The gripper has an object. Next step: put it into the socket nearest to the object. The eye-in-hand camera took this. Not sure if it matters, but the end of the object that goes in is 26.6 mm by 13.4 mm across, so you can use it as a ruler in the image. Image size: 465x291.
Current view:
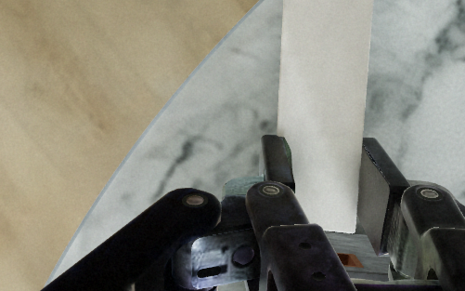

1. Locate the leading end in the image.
(314, 223)
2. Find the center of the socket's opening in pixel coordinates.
(313, 257)
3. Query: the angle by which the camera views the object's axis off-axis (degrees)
72 deg
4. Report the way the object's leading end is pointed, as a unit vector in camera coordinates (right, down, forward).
[-0.04, 0.98, 0.17]
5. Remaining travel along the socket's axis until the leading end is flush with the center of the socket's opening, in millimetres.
13.1 mm
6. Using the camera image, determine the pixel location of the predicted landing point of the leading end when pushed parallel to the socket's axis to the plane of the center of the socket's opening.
(311, 262)
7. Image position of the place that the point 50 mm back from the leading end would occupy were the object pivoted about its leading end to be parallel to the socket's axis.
(326, 72)
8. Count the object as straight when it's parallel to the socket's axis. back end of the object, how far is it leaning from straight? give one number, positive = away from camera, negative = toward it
-6°
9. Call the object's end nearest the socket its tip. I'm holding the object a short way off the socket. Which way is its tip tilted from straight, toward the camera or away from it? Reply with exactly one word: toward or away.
away
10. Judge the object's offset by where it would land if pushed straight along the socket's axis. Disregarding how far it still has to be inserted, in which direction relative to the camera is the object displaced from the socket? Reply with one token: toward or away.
toward
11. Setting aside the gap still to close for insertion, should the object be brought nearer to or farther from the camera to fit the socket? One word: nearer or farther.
farther
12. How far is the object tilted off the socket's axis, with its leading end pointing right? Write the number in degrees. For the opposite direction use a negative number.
1
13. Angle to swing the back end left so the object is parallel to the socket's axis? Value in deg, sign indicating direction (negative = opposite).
-1
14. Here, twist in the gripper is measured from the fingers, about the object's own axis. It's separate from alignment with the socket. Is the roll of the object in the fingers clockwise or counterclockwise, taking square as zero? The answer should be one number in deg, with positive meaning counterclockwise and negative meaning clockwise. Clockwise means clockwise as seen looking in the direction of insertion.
-15
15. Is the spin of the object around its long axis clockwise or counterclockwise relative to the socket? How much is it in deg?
Clockwise, 11 deg
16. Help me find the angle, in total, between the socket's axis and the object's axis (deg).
6 deg
